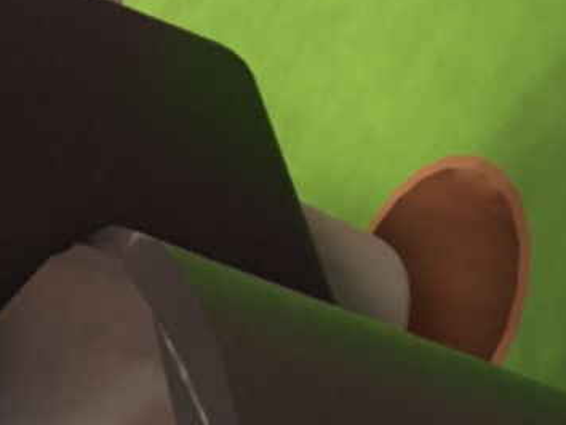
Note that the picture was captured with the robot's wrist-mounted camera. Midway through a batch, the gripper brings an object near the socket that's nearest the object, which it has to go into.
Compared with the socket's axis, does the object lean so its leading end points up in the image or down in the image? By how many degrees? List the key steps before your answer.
Leading end at (356, 324)
10 mm back along its center line: (209, 257)
If it were straight, that would be at (205, 259)
The difference has a component of 3.7 px up in the image
At about 18.2 px/mm, that's 3.7 / 18.2 = 0.2 mm
Its rear end leans asin(0.2 / 10) = 1° that way, so its leading end points down in the image
Answer: Down, 1°
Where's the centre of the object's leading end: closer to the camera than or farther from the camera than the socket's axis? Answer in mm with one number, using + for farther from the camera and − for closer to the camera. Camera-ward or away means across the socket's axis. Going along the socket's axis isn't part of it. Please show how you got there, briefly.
Leading end at (356, 324), socket at (423, 291)
Gap along the axis ≈ 2.9 mm
Pushed straight in, it lands at (399, 342)
Its miss has a component of 6.4 px farther from the camera
Scale that way ≈ 10.35 px/mm
Offset = 6.4 / 10.35 = 0.6 mm
Answer: +0.6
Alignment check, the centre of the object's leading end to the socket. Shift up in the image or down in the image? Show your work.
Leading end at (356, 324), socket at (423, 291)
Gap along the axis ≈ 2.9 mm
Pushed straight in, it lands at (399, 342)
Its miss has a component of 56.8 px down in the image
Scale that way ≈ 17.51 px/mm
Offset = 56.8 / 17.51 = 3.2 mm
Answer: Up
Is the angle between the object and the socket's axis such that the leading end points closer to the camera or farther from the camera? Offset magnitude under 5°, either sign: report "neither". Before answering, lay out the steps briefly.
If it were straight, the object would be seen about 59° from end-on
It's seen about 57° from end-on
Its rear end leans 59 - 57 = 2° closer to the camera, so its leading end points farther from the camera
Answer: neither
